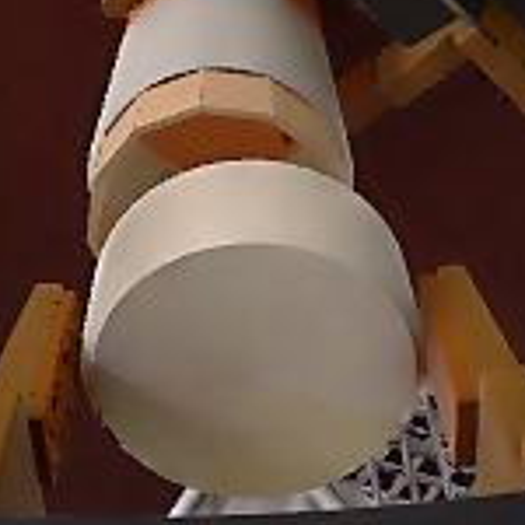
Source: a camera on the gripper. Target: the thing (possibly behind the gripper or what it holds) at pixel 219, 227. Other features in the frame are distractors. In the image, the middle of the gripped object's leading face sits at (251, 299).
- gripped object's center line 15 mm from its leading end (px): (253, 350)
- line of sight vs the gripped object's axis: 32.0°
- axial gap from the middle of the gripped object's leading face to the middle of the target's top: 19.4 mm
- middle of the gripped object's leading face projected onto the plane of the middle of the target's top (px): (249, 243)
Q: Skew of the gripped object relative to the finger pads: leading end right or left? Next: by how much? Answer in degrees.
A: 0.2° left
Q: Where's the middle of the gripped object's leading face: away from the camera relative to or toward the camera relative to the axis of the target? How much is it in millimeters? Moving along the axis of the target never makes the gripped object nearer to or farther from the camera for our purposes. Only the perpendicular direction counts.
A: 3.2 mm away
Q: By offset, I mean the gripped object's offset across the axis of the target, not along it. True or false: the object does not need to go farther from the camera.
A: True
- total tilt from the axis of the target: 0.5°
